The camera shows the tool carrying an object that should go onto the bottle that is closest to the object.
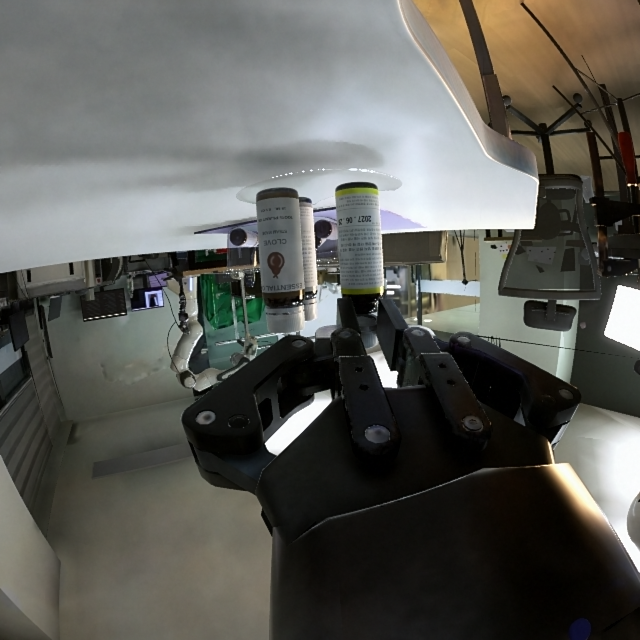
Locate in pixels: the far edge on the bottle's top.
(363, 309)
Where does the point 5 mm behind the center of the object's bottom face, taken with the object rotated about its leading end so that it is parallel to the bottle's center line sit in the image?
(361, 327)
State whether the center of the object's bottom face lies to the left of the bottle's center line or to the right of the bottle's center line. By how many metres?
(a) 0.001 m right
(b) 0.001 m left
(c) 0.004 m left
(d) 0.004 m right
b
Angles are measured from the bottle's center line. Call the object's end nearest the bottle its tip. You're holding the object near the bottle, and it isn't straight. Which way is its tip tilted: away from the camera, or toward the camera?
toward
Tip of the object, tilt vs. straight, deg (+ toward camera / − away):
11°
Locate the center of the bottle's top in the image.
(363, 311)
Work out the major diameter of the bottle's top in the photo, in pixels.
29
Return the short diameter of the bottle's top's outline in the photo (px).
5
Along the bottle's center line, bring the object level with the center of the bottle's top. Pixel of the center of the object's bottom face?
(361, 311)
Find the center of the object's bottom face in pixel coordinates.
(361, 318)
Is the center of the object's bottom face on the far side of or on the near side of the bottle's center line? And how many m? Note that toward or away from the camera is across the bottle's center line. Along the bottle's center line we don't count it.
Can't tell exactly from this view: somewhere between 0.007 m to the near side and 0.007 m to the far side. A closer look or another angle would help.
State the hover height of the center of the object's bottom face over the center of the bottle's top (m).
0.004
